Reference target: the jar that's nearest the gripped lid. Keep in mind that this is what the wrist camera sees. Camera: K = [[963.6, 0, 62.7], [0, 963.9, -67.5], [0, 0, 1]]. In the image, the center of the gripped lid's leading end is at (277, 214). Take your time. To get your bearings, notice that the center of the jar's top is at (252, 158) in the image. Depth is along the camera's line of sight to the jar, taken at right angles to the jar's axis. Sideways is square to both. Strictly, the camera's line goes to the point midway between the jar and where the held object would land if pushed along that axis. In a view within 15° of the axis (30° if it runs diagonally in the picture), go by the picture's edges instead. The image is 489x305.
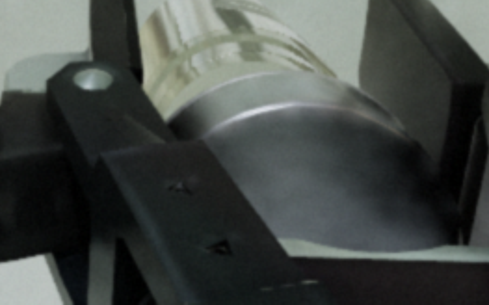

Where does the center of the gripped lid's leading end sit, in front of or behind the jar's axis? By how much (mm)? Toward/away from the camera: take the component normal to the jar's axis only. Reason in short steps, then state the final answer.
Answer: Leading end at (277, 214), jar at (252, 158)
Gap along the axis ≈ 30.5 mm
Pushed straight on, it lands at (251, 155)
Its miss has a component of 3.2 px toward the viewer
Scale that way ≈ 5.55 px/mm
Offset = 3.2 / 5.55 = 0.6 mm
=> in front, 0.6 mm

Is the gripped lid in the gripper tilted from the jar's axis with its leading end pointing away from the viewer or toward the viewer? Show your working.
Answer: Leading end at (277, 214)
10 mm back along its center line: (293, 247)
If it were straight, that would be at (287, 239)
The difference has a component of 9.2 px away from the viewer
At about 7.23 px/mm, that's 9.2 / 7.23 = 1.3 mm
Its tail end leans asin(1.3 / 10) = 7° that way, so its leading end points toward the viewer
=> toward

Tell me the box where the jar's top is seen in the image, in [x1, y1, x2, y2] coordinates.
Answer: [144, 52, 362, 263]

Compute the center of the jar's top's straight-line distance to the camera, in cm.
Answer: 18.0 cm

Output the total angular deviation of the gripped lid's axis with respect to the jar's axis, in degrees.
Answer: 8°
